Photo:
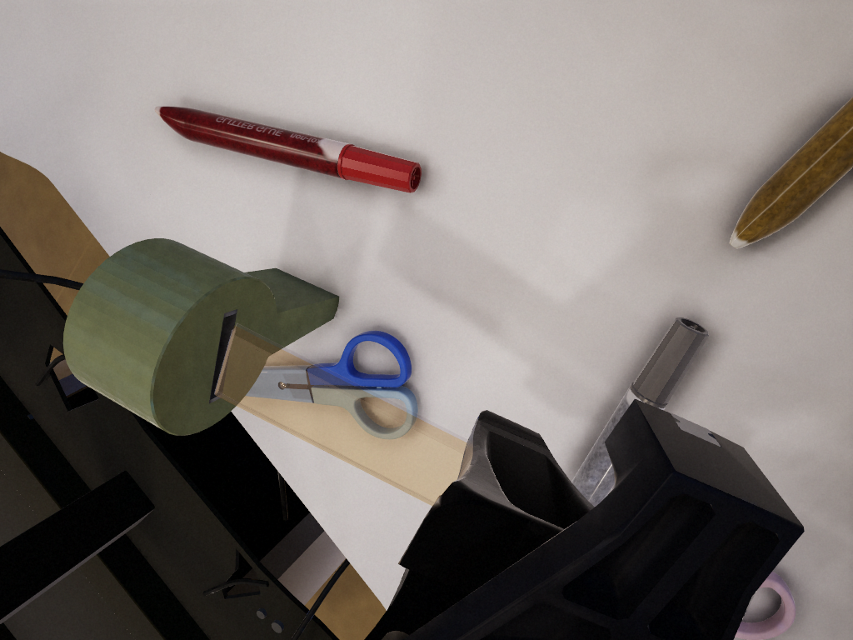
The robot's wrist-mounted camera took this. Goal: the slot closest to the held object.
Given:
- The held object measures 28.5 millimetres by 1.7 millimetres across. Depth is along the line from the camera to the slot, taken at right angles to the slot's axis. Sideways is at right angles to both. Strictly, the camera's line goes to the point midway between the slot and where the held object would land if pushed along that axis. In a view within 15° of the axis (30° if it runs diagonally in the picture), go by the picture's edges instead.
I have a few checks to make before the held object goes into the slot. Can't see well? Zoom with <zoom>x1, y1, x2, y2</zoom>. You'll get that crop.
<zoom>70, 180, 500, 610</zoom>
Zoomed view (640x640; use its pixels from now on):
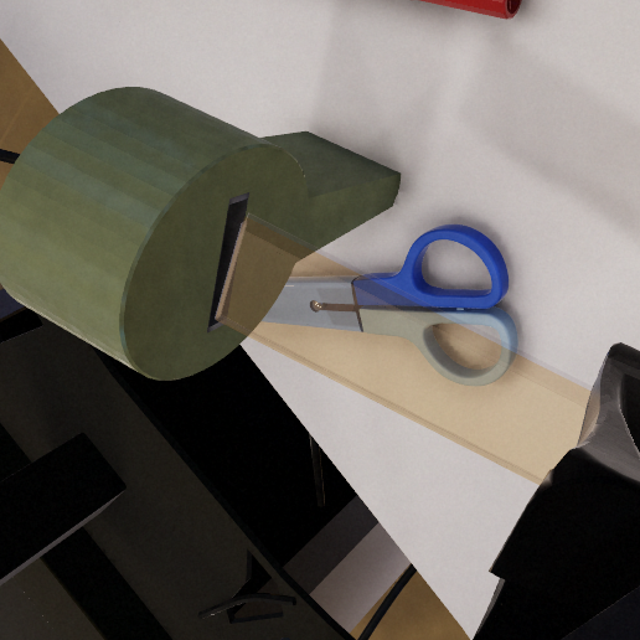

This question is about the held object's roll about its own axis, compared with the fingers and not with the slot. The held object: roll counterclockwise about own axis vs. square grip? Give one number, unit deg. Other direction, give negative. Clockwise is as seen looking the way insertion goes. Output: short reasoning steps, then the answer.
Across its leading end, its midline runs from x=216, y=317 to x=245, y=213
Square in the fingers, that would run from x=213, y=319 to x=248, y=211
So it's rolled about 4° counterclockwise
Answer: 4

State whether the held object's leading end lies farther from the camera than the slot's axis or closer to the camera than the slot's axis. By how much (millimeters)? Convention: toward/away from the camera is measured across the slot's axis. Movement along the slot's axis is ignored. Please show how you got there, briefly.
Leading end at x=230, y=267, slot at x=227, y=264
Gap along the axis ≈ 9.3 mm
Pushed straight in, it lands at x=196, y=249
Its miss has a component of 34.0 px closer to the camera
Scale that way ≈ 2.53 px/mm
Offset = 34.0 / 2.53 = 13.4 mm
Answer: 13.4 mm closer

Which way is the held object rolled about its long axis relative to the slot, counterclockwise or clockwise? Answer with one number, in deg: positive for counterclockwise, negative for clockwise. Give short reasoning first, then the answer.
Across its leading end, its midline runs from x=216, y=317 to x=245, y=213
Matched to the slot, that would run from x=213, y=319 to x=248, y=211
So it's rolled about 4° counterclockwise
Answer: 4

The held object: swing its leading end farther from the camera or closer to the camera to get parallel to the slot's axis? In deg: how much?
13 degrees farther
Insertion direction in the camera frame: [-0.88, -0.39, 0.26]
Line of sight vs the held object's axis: 72 degrees
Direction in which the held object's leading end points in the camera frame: [-0.89, -0.45, 0.04]
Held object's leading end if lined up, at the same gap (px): x=259, y=280
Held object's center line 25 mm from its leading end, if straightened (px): x=325, y=316
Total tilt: 13 degrees
